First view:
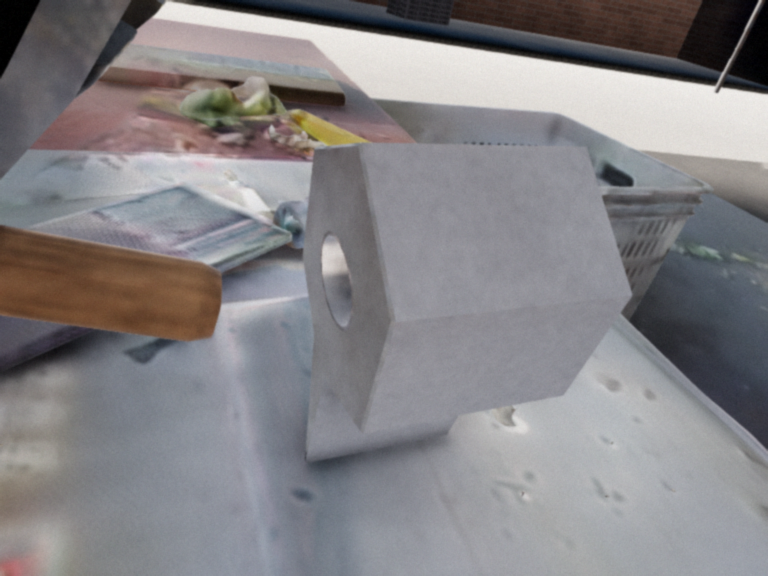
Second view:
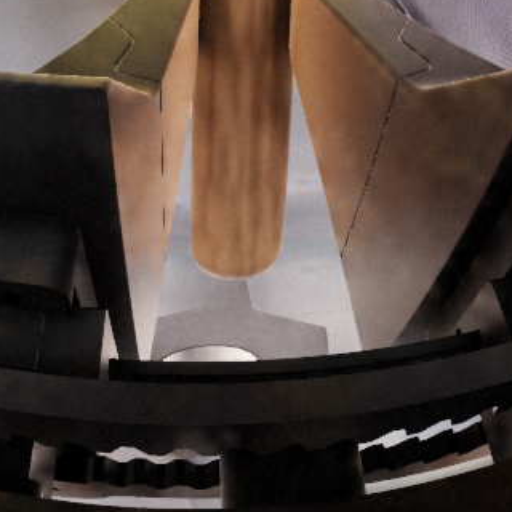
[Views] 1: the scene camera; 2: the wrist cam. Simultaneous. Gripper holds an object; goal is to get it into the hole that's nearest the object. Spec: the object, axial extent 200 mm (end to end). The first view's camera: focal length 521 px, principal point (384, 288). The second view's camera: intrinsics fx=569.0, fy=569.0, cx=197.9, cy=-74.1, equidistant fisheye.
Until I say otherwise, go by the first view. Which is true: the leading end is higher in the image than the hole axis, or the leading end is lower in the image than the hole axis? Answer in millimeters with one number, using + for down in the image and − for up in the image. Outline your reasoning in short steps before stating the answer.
Leading end at (219, 304), hole at (335, 280)
Gap along the axis ≈ 23.7 mm
Pushed straight in, it lands at (322, 295)
Its miss has a component of 14.1 px down in the image
Scale that way ≈ 4.34 px/mm
Offset = 14.1 / 4.34 = 3.2 mm
So: 3.2
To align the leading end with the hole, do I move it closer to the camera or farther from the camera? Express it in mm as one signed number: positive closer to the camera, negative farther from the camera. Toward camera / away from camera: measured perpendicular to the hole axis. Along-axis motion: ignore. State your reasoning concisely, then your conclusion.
The first view: leading end at (219, 304), hole at (335, 280)
The second view: leading end at (235, 264), hole at (207, 367)
Let g be the gap along the axis, d the offset away from the first view's camera, and s the offset downward in the first view
s ≈ 3.3 mm
In the first view it looks 26.4 mm out along the axis: 0.96 g + 0.27 d = 26.4
In the second view it looks 9.3 mm across the axis (right is positive): 0.84 d - 0.53 s = 9.3
Solving: g = 23.8 mm, d = 13.2 mm
So: 13.2
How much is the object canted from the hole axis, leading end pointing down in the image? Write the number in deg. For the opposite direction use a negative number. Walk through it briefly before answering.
Leading end at (219, 304)
30 mm back along its center line: (68, 280)
If it were straight, that would be at (67, 318)
The difference has a component of 37.5 px up in the image
At about 4.9 px/mm, that's 37.5 / 4.9 = 7.7 mm
Its tail end leans asin(7.7 / 30) = 15° that way, so its leading end points down in the image
So: 15
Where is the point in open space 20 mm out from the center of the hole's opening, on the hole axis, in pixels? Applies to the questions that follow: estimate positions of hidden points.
(241, 287)
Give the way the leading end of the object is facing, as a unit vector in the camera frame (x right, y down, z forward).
[0.89, 0.18, 0.41]
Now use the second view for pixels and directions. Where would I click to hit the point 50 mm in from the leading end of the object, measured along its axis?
(242, 79)
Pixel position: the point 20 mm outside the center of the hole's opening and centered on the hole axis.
(199, 301)
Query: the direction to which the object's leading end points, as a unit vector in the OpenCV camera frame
[0.00, 0.99, 0.15]
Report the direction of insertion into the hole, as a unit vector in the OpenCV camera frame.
[0.09, 0.99, -0.10]
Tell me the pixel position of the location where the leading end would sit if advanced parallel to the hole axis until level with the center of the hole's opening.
(241, 341)
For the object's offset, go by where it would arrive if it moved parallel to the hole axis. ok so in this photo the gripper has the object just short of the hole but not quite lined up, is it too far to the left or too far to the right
too far to the right
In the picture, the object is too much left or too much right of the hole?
Too much right
